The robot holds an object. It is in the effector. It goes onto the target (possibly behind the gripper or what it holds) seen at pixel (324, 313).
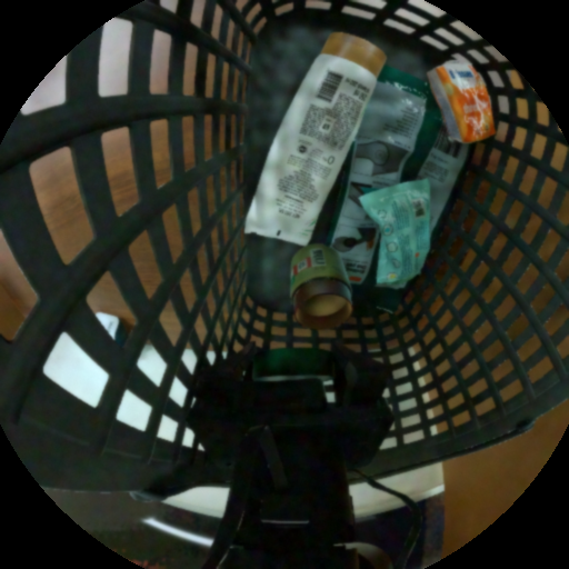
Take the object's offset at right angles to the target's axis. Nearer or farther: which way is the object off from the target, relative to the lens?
Nearer
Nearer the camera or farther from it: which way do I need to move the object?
Farther from it.
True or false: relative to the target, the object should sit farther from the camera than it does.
True
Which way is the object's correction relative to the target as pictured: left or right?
Right
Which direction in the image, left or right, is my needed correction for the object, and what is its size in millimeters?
Right, 30.6 mm
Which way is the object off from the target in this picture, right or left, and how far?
Left, 30.6 mm
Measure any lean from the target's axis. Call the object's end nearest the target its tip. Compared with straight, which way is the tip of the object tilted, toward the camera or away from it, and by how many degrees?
Toward the camera, 14.8°
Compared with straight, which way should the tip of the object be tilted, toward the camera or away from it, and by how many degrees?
Away from the camera, 14.8°
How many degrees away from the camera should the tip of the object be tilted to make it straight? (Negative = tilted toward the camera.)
14.8°
